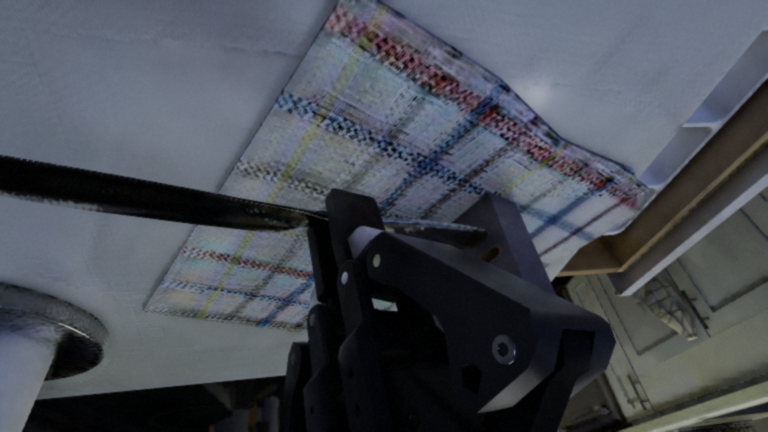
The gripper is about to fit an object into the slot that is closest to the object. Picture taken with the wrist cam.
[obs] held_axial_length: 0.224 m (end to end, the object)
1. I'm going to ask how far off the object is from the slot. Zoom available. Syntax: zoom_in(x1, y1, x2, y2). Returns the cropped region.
zoom_in(360, 170, 510, 320)
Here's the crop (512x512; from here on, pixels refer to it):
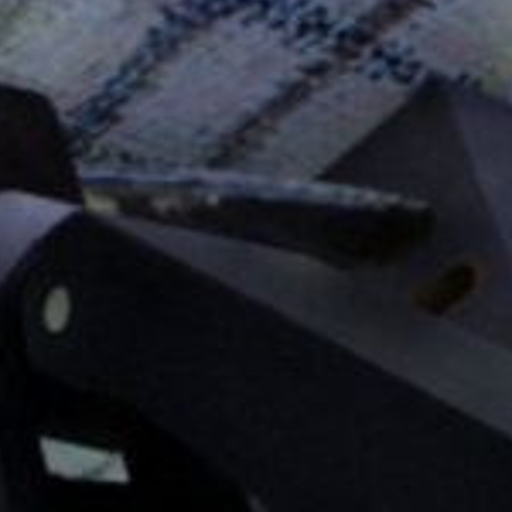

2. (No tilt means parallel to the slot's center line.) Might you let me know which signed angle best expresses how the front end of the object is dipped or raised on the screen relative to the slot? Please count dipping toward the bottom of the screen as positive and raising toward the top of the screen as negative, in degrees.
-6.7°

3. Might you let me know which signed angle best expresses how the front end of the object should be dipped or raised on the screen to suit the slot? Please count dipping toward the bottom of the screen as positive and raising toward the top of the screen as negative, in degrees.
+6.7°

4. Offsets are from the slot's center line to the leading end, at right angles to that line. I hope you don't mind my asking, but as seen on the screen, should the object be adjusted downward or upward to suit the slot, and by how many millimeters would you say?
Downward, 9 mm

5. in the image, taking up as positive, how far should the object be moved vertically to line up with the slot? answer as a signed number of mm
-9 mm

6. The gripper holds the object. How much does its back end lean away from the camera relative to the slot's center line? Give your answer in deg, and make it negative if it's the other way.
-8.5

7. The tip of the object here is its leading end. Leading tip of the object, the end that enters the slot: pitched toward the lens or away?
Away

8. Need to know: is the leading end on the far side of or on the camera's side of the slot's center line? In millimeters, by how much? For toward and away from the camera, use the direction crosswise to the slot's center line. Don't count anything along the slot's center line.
far side, 6 mm

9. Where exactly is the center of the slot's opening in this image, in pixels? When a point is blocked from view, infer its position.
(428, 303)

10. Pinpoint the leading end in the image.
(412, 240)

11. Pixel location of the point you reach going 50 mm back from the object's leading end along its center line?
(203, 208)

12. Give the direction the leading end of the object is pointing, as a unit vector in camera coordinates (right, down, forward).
[0.78, 0.13, 0.62]

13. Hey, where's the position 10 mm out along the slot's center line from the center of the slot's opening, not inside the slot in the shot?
(386, 289)

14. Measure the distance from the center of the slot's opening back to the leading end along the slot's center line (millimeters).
2 mm

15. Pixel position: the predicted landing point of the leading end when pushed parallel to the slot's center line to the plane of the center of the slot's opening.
(419, 243)

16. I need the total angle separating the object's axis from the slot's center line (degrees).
10.8 deg
